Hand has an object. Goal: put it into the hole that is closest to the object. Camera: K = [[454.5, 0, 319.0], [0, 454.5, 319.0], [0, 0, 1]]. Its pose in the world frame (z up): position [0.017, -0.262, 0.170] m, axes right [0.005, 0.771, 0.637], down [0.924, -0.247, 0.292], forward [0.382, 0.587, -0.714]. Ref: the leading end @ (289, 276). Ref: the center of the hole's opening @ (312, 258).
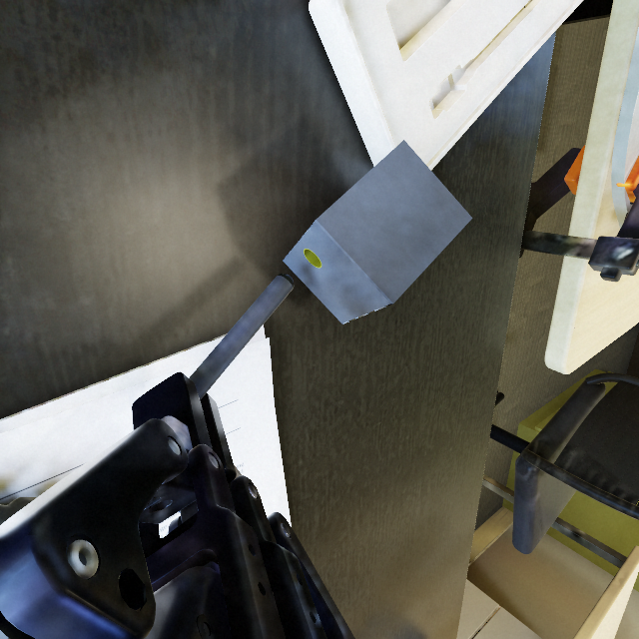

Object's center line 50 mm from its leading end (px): (210, 369)
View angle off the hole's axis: 67°
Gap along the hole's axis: 10.6 mm
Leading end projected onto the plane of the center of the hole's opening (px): (306, 260)
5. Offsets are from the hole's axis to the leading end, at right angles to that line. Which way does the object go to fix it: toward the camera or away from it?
Toward the camera, 5.9 mm.
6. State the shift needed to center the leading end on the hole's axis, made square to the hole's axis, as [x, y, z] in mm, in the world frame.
[-2.2, -1.3, 5.4]
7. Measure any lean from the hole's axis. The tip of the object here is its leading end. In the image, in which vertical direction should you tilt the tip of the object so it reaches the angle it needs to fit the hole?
Down
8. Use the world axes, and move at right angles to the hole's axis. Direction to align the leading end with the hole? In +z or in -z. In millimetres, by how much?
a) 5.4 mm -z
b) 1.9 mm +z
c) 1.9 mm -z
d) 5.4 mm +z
d
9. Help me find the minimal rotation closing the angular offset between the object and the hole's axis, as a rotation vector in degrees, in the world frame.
[7, 4, -2]
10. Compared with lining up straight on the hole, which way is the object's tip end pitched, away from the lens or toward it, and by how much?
Away from the lens, 5°
